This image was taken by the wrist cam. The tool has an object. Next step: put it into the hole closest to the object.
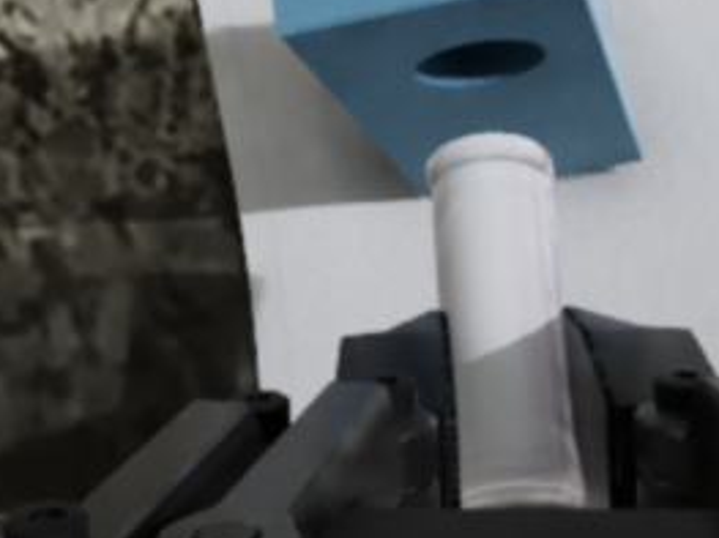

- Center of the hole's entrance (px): (479, 63)
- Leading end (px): (488, 162)
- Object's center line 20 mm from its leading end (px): (499, 290)
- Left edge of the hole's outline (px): (413, 74)
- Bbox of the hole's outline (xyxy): [413, 39, 546, 86]
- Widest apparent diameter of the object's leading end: 126 px
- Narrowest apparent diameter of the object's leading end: 59 px
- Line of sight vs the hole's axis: 72°
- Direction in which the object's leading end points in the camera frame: [-0.01, -0.79, 0.61]
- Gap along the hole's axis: 13 mm
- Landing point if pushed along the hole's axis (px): (473, 78)
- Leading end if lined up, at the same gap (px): (494, 149)

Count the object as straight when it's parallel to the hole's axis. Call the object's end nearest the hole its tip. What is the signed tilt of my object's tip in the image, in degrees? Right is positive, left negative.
4°

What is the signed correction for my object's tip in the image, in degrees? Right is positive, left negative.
-4°

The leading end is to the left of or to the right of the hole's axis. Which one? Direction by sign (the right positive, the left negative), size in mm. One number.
-1

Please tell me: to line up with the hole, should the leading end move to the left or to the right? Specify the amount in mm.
1 mm right

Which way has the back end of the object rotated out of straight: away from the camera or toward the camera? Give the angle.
Toward the camera, 13°

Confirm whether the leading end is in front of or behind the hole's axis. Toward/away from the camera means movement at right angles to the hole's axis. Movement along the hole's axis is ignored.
Behind

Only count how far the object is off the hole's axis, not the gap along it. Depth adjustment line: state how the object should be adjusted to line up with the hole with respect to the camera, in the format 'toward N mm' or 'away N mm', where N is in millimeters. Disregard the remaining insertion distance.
toward 6 mm
